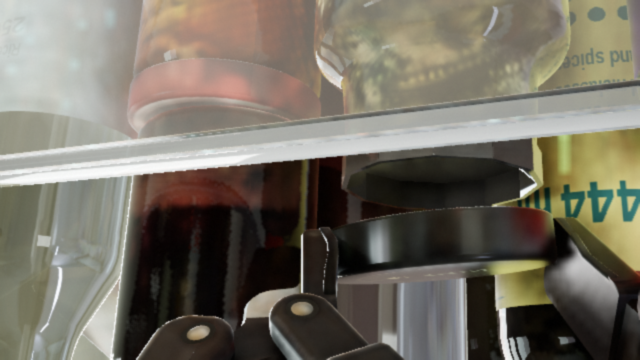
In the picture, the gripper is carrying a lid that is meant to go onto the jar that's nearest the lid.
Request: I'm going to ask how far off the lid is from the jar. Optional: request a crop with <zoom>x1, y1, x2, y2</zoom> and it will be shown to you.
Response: <zoom>270, 20, 610, 360</zoom>
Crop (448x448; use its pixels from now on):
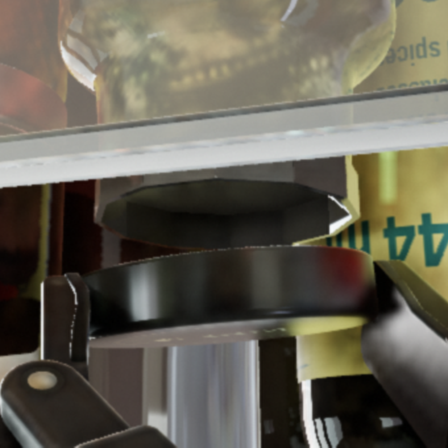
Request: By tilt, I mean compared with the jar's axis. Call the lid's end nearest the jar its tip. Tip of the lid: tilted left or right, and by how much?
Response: Left by 6°
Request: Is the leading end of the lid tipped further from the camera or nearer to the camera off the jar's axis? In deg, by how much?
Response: 4° nearer
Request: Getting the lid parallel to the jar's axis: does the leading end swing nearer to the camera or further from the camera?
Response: Further
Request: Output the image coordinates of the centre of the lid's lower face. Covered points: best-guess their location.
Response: (216, 274)
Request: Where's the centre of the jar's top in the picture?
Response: (222, 221)
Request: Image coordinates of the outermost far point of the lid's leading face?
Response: (215, 291)
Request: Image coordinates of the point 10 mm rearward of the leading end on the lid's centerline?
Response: (221, 324)
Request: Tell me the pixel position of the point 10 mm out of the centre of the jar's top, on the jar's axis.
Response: (222, 269)
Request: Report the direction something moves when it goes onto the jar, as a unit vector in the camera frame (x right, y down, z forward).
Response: [0.05, -0.96, 0.28]
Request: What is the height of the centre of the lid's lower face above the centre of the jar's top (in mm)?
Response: 10.9
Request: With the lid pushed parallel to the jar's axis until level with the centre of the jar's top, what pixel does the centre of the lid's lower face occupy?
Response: (216, 221)
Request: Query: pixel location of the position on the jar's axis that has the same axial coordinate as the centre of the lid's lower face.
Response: (222, 274)
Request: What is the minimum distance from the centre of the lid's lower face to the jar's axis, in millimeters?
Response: 1.2
